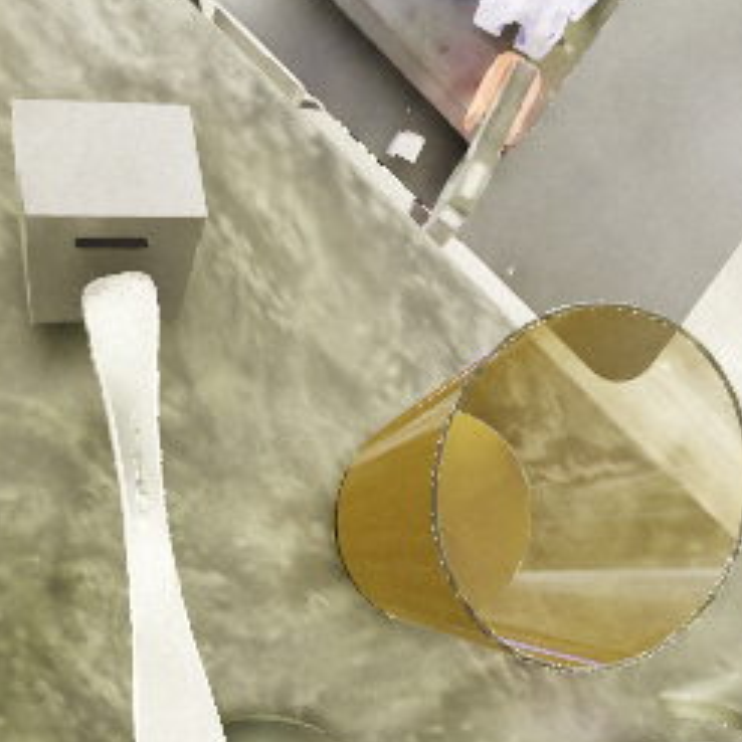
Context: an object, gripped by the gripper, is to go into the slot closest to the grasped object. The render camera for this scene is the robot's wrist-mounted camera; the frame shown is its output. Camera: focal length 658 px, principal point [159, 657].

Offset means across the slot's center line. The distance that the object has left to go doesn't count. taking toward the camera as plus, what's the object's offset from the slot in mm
+2.6 mm
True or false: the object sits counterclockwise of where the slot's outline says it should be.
True.
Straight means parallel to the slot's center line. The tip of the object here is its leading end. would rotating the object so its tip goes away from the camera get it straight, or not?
no
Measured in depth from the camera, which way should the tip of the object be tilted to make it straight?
Toward the camera
